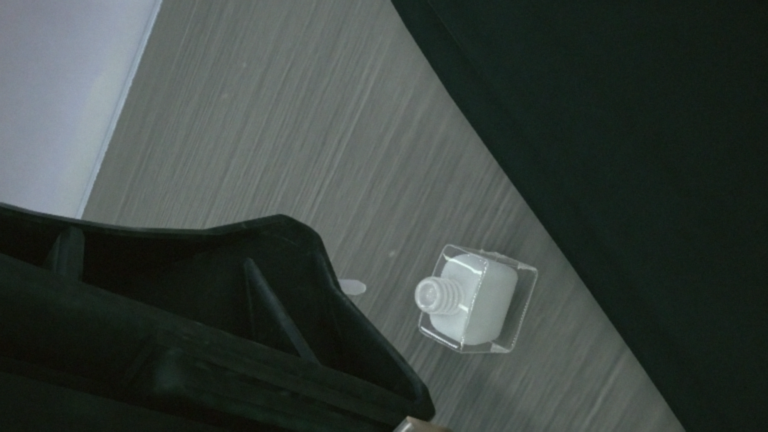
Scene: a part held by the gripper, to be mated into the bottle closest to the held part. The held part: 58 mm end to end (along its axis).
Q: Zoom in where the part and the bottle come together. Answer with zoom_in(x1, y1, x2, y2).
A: zoom_in(300, 220, 460, 380)
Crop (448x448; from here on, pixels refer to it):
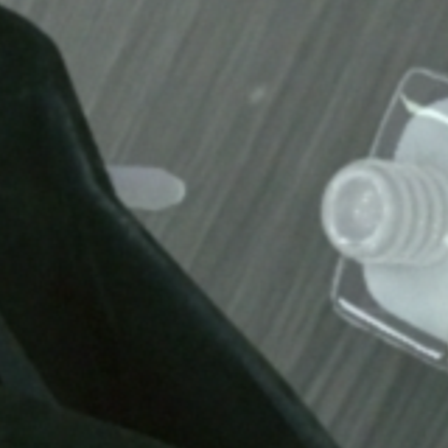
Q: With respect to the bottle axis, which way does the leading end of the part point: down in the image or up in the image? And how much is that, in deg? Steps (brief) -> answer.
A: Leading end at (177, 190)
10 mm back along its center line: (112, 184)
If it were straight, that would be at (107, 184)
The difference has a component of 0.1 px down in the image
At about 9.92 px/mm, that's 0.1 / 9.92 = 0.0 mm
Its back end leans asin(0.0 / 10) = 0° that way
Answer: 0°
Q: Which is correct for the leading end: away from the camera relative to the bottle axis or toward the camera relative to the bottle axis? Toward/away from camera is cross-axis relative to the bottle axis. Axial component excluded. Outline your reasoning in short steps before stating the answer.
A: Leading end at (177, 190), bottle at (354, 209)
Gap along the axis ≈ 25.2 mm
Pushed straight in, it lands at (333, 205)
Its miss has a component of 20.9 px away from the camera
Scale that way ≈ 6.76 px/mm
Offset = 20.9 / 6.76 = 3.1 mm
Answer: away
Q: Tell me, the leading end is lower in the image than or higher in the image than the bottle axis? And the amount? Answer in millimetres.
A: higher, 0.2 mm
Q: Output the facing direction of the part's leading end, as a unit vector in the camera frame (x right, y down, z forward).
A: [0.64, 0.14, 0.76]
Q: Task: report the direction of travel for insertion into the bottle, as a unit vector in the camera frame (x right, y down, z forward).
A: [0.68, 0.14, 0.72]
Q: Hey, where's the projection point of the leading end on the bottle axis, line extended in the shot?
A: (198, 194)
